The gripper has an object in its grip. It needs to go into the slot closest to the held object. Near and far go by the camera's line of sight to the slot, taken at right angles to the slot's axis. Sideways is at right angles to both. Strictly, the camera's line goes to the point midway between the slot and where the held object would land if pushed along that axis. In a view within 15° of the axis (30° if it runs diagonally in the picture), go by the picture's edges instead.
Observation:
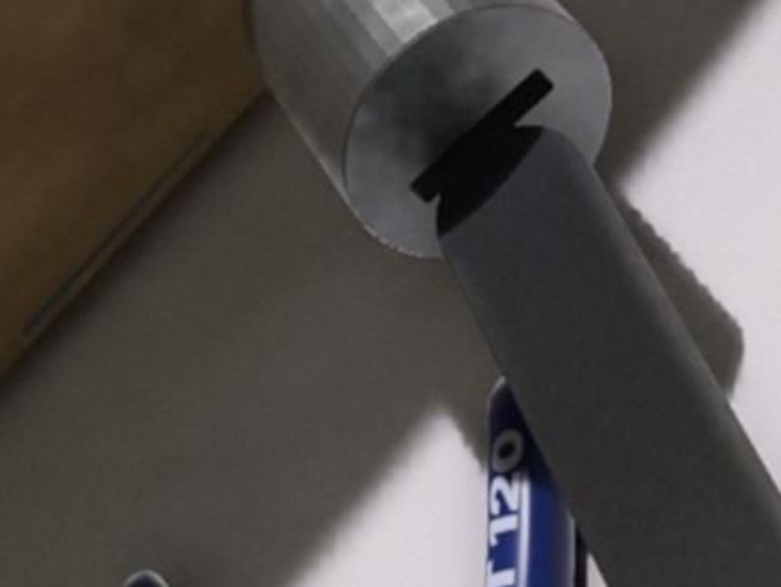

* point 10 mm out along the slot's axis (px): (513, 175)
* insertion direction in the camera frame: [-0.46, -0.47, 0.75]
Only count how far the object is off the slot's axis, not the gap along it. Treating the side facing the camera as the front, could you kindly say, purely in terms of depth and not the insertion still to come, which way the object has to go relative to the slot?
Toward the front
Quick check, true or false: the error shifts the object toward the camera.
False
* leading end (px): (484, 146)
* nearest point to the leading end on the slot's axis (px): (486, 141)
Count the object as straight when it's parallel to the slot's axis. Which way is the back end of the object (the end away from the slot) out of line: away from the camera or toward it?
Away from the camera
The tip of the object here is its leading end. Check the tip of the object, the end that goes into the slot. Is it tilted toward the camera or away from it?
Toward the camera
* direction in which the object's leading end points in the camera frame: [-0.41, -0.66, 0.63]
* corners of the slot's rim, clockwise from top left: (406, 186), (537, 66), (556, 86), (427, 205)
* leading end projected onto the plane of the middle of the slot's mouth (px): (480, 142)
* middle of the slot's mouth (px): (482, 136)
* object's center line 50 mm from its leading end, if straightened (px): (666, 371)
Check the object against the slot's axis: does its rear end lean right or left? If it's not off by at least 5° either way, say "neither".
left
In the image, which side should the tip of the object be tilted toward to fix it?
Left
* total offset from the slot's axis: 0.9 mm
